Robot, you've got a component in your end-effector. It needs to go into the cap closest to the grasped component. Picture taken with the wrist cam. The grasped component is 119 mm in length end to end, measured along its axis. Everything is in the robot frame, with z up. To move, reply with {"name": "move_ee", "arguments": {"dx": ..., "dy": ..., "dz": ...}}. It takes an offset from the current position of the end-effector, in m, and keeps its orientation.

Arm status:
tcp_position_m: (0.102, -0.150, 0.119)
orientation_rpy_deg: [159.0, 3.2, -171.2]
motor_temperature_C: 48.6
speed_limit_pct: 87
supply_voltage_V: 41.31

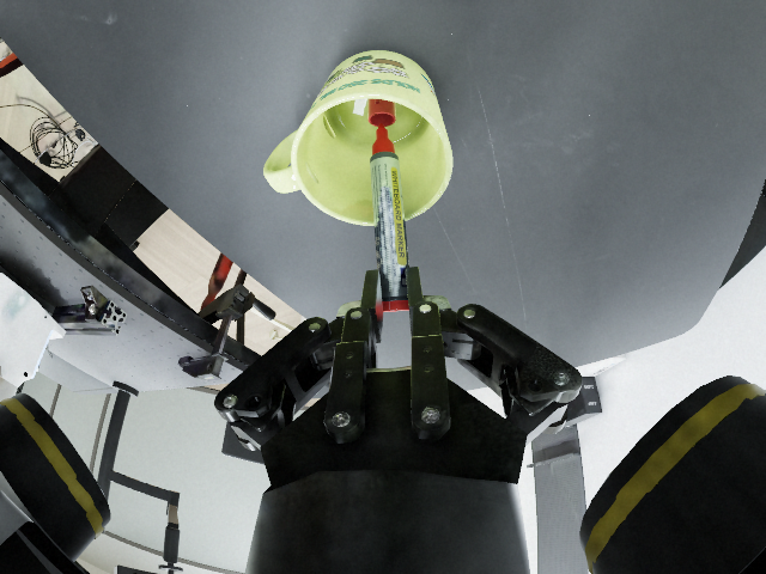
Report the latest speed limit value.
87%
